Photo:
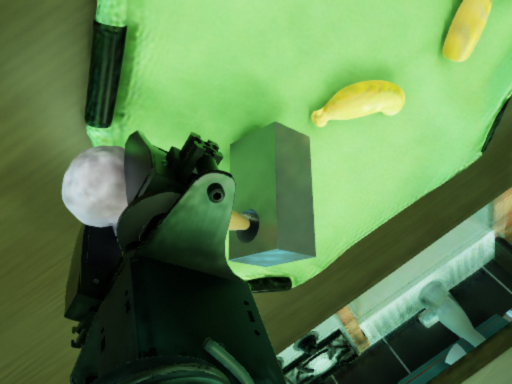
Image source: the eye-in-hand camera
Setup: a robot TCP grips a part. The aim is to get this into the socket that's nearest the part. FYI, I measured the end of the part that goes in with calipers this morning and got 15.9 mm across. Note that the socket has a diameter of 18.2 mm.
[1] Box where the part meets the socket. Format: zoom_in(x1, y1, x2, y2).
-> zoom_in(220, 190, 320, 290)
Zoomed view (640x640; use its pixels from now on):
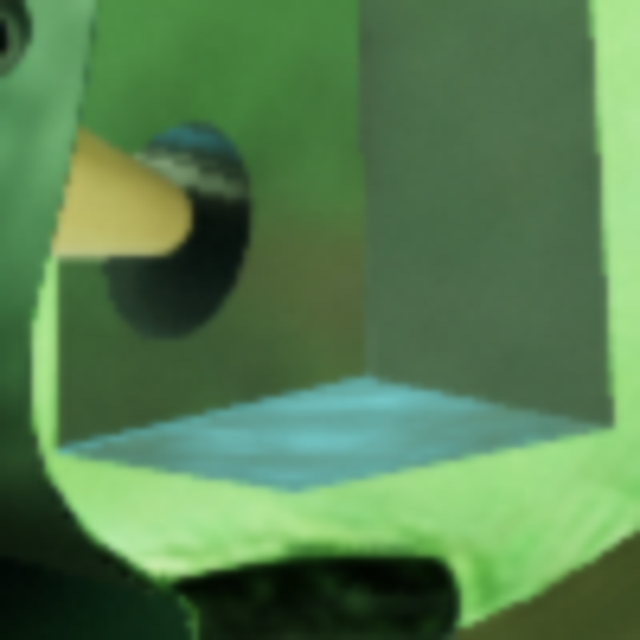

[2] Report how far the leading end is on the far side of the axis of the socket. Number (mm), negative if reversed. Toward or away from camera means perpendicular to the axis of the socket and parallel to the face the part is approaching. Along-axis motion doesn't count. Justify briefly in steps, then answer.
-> Leading end at (182, 223), socket at (175, 230)
Gap along the axis ≈ 2.5 mm
Pushed straight in, it lands at (205, 229)
Its miss has a component of 28.5 px closer to the camera
Scale that way ≈ 7.91 px/mm
Offset = 28.5 / 7.91 = 3.6 mm
Final answer: -3.6

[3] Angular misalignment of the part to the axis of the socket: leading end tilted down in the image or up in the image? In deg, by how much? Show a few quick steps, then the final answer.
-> Leading end at (182, 223)
10 mm back along its center line: (82, 196)
If it were straight, that would be at (87, 201)
The difference has a component of 3.0 px up in the image
At about 12.8 px/mm, that's 3.0 / 12.8 = 0.2 mm
Its tail end leans asin(0.2 / 10) = 1° that way, so its leading end points down in the image
Final answer: Down, 1°

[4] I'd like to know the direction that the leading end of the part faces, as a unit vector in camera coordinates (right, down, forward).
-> [0.78, 0.25, 0.58]
